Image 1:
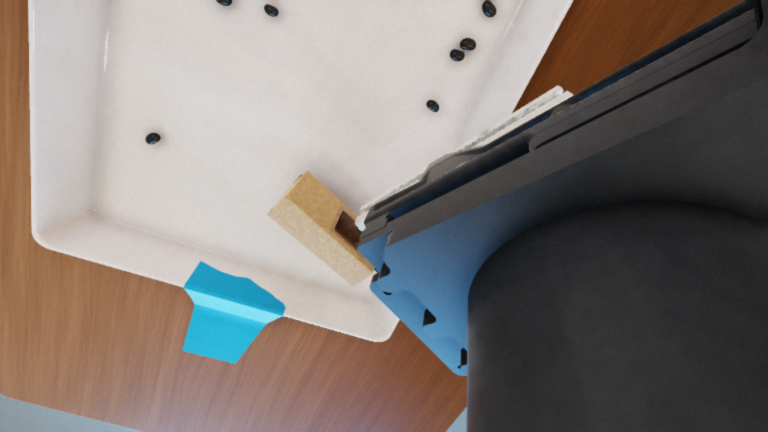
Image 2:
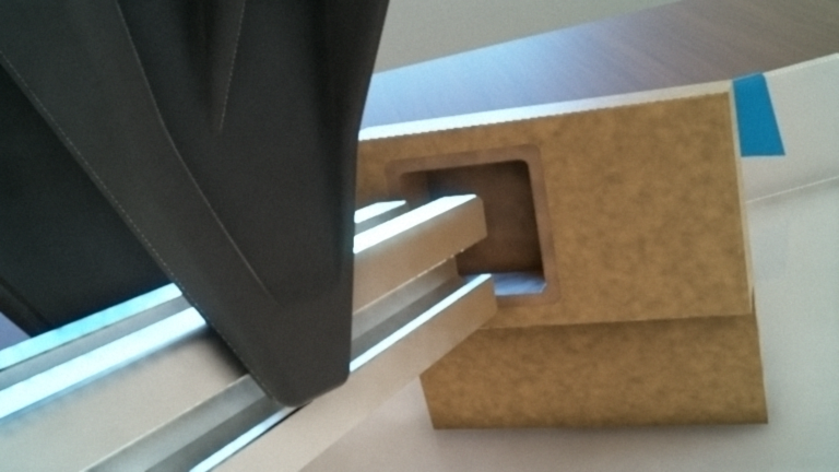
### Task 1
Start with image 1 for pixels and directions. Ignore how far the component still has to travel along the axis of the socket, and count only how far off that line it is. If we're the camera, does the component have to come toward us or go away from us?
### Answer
toward us
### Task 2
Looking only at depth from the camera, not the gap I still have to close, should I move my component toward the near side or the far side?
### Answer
Toward the near side.
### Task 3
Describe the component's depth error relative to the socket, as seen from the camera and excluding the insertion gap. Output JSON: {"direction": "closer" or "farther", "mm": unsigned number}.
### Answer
{"direction": "farther", "mm": 3.0}
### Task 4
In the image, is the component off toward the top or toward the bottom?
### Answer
Bottom
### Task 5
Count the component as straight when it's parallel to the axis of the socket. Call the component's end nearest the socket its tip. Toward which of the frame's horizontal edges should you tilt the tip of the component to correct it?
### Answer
Toward the bottom edge
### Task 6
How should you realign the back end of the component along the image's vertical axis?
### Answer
Tilt it up
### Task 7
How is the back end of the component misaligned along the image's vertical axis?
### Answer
Tilted down
